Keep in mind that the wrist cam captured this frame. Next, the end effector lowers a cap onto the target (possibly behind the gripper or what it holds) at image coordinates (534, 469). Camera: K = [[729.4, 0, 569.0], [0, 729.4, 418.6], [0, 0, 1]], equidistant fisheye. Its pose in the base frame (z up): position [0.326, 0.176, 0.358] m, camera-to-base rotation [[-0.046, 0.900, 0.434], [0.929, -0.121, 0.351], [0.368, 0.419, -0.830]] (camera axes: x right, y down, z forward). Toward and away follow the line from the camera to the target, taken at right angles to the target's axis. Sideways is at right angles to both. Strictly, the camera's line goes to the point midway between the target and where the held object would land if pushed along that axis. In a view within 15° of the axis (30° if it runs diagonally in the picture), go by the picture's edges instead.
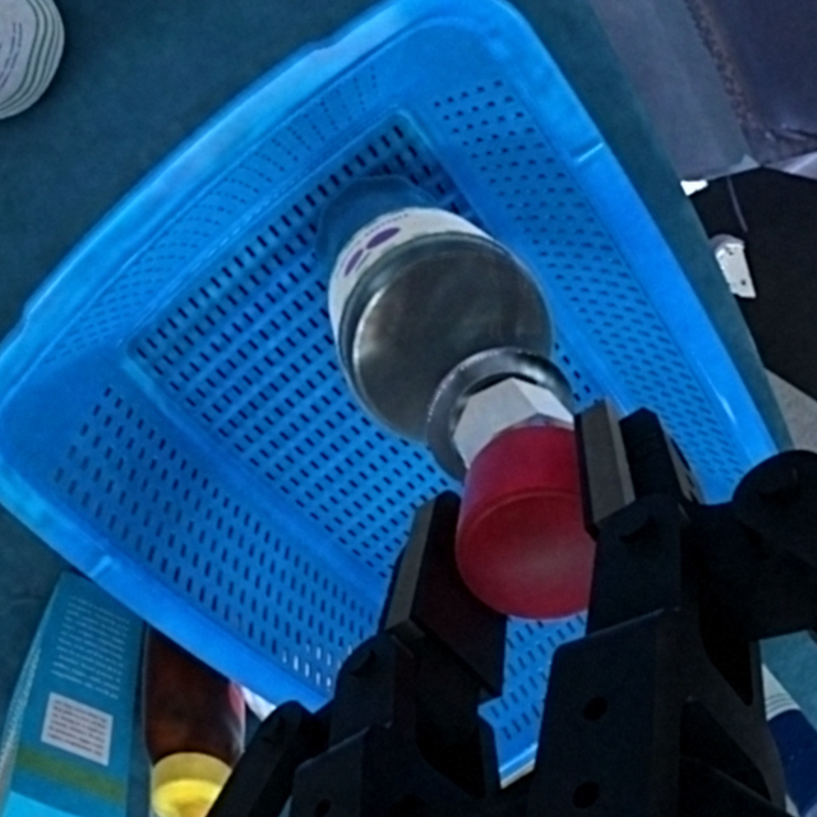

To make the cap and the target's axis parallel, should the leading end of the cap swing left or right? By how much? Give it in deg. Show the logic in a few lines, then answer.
Leading end at (541, 493)
20 mm back along its center line: (542, 557)
If it were straight, that would be at (581, 553)
The difference has a component of 34.5 px left
At about 5.95 px/mm, that's 34.5 / 5.95 = 5.8 mm
Its back end leans asin(5.8 / 20) = 17° that way, so its leading end points right
Answer: left, 17°
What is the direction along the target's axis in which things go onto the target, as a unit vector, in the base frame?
[0.00, 0.00, -1.00]
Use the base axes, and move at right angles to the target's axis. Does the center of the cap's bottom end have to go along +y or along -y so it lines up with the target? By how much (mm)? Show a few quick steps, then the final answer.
Move right ≈ 1.6 mm, along [-0.51, 0.86, 0.00]
Move farther from the camera ≈ -1.9 mm, along [0.86, 0.51, 0.00]
y: 1.6 × 0.86 + -1.9 × 0.51 = 0.4 mm
Answer: +y, 0.4 mm
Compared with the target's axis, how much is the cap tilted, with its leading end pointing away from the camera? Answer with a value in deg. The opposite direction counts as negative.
9
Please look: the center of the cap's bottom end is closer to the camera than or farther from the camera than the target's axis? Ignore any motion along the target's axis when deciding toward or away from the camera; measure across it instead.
farther
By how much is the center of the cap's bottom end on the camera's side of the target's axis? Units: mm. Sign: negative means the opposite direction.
-1.9
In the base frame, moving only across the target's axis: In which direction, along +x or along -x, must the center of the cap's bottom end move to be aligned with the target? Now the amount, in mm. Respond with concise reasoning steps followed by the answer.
Move right ≈ 1.6 mm, along [-0.51, 0.86, 0.00]
Move farther from the camera ≈ -1.9 mm, along [0.86, 0.51, 0.00]
x: 1.6 × -0.51 + -1.9 × 0.86 = -2.4 mm
Answer: -x, 2.4 mm
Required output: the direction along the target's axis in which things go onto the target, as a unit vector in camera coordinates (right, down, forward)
[-0.37, -0.42, 0.83]
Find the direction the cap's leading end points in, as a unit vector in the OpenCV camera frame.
[-0.04, -0.45, 0.89]
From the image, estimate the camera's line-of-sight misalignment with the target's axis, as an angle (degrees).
35°
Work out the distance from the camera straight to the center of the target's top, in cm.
14.2 cm
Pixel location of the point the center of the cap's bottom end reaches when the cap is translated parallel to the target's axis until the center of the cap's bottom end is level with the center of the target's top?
(532, 480)
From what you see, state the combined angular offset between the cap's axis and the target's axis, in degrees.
19°
